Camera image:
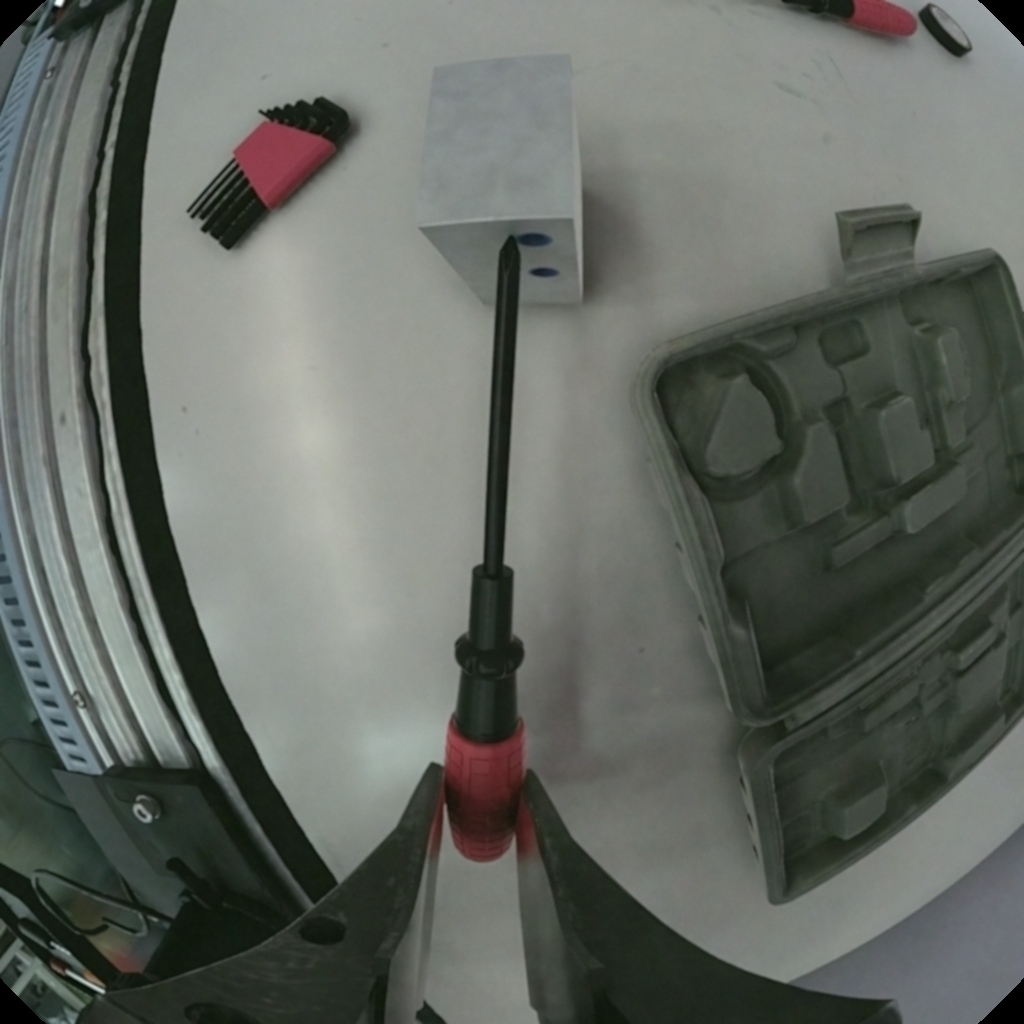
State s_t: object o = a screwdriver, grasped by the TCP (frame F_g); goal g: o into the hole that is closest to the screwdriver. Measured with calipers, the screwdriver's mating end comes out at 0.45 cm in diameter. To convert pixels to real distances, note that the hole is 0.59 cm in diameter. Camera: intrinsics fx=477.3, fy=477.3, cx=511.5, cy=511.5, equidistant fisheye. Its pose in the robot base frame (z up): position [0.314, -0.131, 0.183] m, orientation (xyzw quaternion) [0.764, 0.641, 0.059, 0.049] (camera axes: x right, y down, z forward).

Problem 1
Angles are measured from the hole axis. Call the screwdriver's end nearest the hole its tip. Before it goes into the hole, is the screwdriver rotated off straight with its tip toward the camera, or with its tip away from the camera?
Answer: It's rotated with its tip toward the camera.
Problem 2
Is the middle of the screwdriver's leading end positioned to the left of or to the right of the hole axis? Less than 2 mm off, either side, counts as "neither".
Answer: Left
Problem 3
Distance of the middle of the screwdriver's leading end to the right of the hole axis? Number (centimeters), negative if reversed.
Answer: -0.43
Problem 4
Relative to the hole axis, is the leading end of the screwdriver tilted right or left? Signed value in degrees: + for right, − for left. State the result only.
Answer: 2
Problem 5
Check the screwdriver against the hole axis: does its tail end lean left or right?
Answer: Left
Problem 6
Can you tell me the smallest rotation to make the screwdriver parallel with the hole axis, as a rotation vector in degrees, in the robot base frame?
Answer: [-2, -8, 2]
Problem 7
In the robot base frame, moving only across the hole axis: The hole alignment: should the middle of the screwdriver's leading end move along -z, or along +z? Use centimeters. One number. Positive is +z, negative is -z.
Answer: -0.22
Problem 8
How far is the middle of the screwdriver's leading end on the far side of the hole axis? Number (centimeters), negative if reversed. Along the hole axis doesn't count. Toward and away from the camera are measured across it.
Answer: -0.24
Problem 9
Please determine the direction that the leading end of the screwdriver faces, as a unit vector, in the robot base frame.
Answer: [-0.96, 0.22, 0.14]
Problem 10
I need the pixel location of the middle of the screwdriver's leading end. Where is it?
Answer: (511, 235)
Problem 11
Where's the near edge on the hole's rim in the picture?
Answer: (534, 233)
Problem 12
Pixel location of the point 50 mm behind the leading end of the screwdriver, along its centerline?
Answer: (496, 492)
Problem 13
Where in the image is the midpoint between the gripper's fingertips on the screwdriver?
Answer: (485, 756)
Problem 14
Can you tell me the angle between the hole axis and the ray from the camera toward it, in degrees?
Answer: 66 deg
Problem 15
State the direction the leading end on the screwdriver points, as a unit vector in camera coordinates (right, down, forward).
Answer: [0.06, -0.96, -0.29]
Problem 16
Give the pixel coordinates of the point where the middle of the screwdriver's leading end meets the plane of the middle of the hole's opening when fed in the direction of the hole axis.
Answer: (511, 234)
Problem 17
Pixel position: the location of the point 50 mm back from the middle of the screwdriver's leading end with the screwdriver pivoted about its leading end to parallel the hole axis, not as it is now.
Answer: (504, 499)
